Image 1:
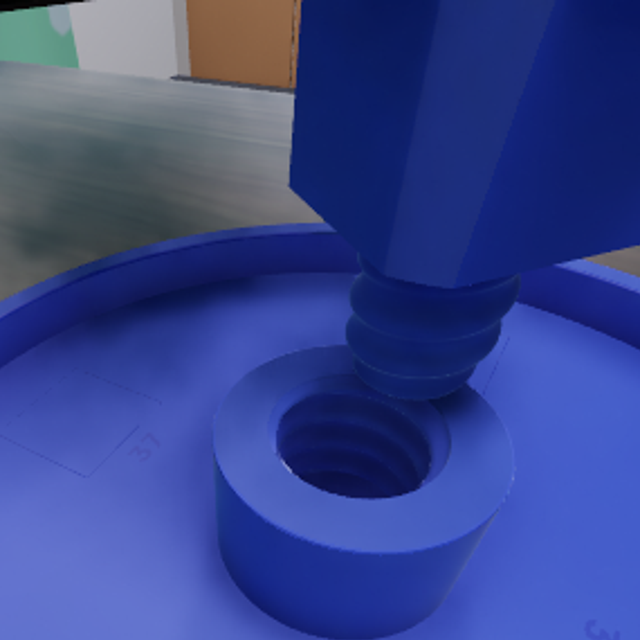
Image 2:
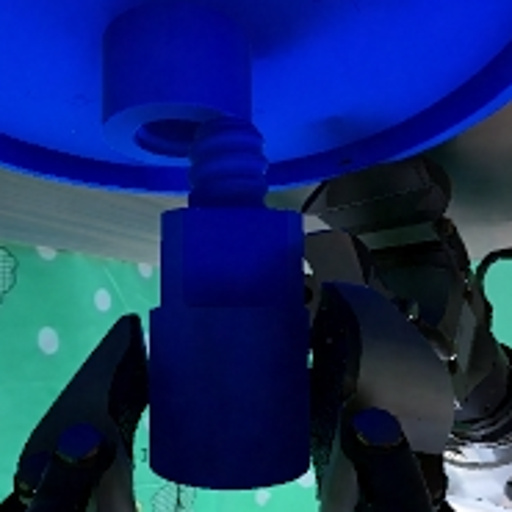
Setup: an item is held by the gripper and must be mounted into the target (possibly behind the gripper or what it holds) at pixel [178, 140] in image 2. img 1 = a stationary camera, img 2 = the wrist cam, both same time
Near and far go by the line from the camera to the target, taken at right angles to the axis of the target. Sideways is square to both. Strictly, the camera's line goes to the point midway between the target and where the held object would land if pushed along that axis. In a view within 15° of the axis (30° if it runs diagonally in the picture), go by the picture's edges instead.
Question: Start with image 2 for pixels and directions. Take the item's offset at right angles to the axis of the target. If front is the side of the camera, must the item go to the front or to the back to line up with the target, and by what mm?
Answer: To the back, 8.9 mm.

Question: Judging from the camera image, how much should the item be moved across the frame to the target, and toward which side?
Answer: 13.8 mm toward the left

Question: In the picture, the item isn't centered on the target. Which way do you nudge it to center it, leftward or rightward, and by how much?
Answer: Leftward, 13.8 mm
